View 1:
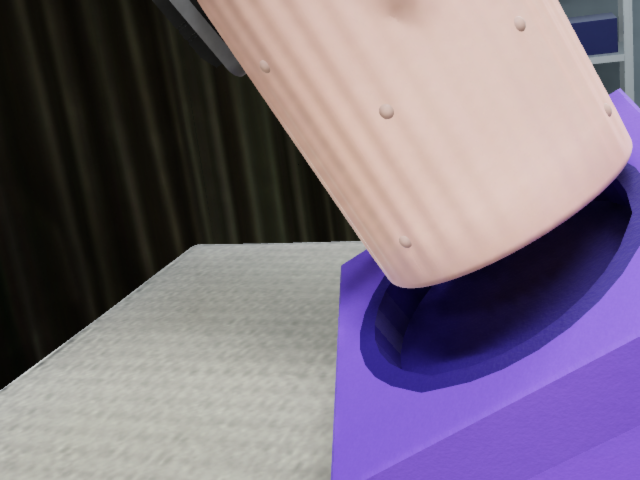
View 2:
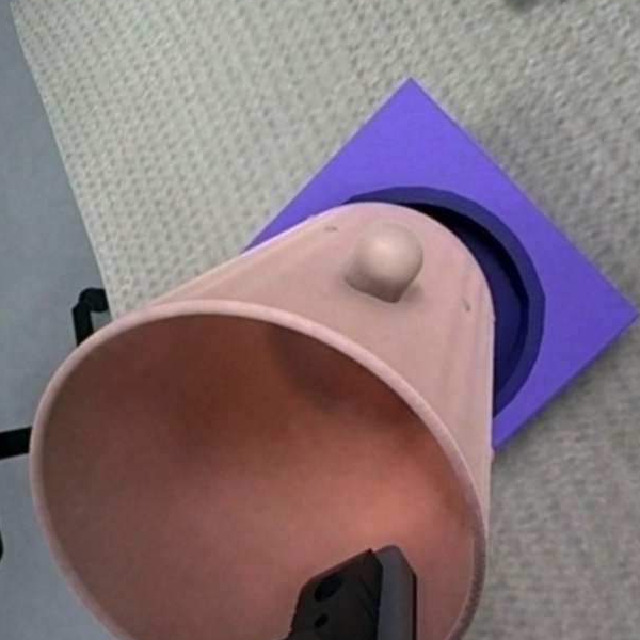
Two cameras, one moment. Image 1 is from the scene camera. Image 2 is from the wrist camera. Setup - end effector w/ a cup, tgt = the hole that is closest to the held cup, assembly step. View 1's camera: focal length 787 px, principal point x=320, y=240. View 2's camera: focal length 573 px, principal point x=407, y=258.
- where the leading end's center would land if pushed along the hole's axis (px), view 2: x=378, y=309
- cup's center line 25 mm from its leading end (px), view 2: x=357, y=347
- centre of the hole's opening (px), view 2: x=411, y=319
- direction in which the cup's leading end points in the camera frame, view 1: [0.54, 0.82, 0.16]
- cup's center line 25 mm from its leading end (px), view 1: x=459, y=136
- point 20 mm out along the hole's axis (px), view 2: x=412, y=336
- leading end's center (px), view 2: x=377, y=315
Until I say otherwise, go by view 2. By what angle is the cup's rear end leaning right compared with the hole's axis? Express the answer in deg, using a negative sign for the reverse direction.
-11
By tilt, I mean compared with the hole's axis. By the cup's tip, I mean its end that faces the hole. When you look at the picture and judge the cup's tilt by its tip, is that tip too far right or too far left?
The tip is too far right.
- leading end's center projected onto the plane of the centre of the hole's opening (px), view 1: x=521, y=234
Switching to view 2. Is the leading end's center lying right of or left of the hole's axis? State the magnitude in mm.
11.2 mm left
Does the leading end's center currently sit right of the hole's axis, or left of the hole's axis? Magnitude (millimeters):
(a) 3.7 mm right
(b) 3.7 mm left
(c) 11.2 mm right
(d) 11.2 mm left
d
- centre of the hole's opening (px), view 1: x=491, y=263
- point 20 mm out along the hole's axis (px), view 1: x=452, y=210
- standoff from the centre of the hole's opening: 8.3 mm
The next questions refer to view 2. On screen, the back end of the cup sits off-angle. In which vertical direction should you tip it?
Up
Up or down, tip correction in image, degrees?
Down 7°
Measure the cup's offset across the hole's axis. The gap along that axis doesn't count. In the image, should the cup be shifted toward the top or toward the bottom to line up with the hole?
Toward the bottom
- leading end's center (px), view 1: x=506, y=213
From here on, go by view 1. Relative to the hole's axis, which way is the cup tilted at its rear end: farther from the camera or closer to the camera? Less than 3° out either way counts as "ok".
farther
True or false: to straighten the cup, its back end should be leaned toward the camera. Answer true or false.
true
